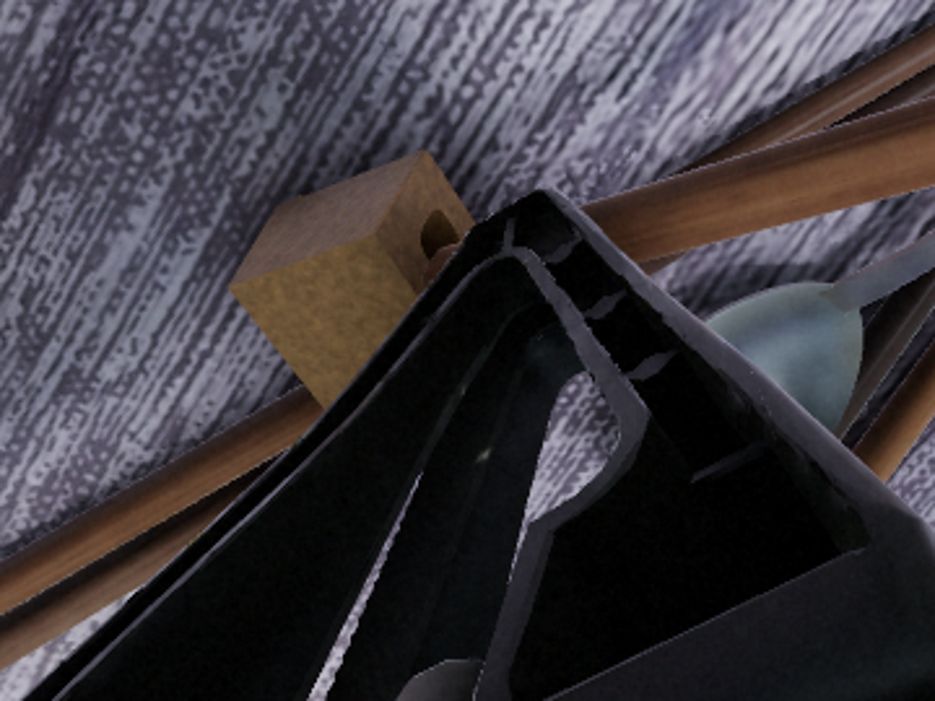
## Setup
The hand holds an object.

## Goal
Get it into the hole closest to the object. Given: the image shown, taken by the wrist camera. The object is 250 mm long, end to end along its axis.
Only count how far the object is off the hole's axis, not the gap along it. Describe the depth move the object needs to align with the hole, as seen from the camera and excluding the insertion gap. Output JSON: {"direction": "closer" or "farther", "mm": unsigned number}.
{"direction": "farther", "mm": 7.0}

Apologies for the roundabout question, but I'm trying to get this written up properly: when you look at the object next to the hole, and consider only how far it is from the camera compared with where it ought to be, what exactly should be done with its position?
Move it farther from the camera

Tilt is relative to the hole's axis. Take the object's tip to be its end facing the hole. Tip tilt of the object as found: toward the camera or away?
As found, the tip is tilted 7° away from the camera.

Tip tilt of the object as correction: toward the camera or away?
As correction, the tip should be tilted 7° toward the camera.

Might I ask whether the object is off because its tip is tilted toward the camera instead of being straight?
No

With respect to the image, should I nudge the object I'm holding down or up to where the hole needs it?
up

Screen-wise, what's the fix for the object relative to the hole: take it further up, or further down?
Take it further up on the screen.

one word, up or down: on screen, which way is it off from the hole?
down
